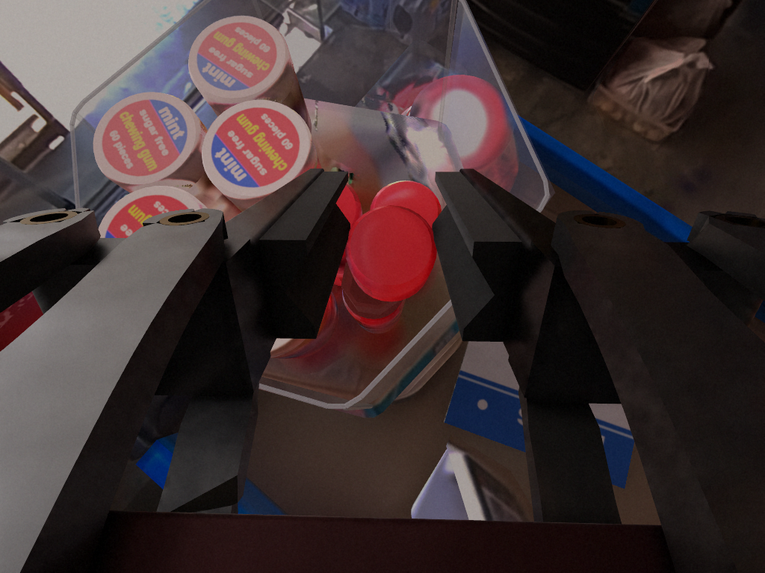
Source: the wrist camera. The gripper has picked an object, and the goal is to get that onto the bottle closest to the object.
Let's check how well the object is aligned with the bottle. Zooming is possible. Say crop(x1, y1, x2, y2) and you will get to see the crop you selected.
crop(300, 190, 460, 350)
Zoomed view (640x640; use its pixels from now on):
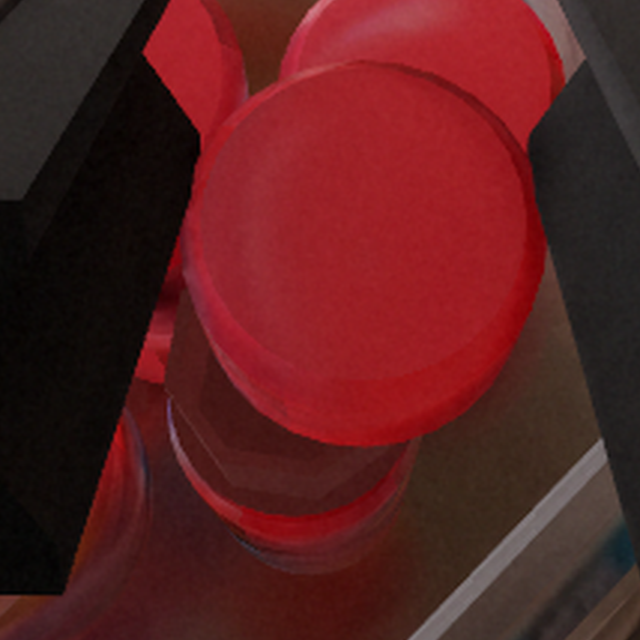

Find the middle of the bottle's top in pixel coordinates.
(286,355)

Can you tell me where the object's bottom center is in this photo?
(362,287)

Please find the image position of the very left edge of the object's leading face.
(200,288)

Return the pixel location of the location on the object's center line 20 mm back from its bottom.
(363,218)

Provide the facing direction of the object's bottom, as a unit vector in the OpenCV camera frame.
[0.02, 0.20, 0.98]

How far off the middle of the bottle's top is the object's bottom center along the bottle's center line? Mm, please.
Unclear from nearly end-on: probably 0 to 15 mm. A look from the side would help.

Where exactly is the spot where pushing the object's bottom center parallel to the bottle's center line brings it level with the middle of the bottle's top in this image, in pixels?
(361,311)

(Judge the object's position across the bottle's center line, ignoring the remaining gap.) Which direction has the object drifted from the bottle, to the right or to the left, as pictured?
It has drifted to the right.

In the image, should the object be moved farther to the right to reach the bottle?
No

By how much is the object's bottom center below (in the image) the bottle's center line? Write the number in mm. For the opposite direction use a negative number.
-4.3

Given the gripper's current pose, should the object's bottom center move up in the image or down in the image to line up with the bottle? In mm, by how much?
down, 4.3 mm
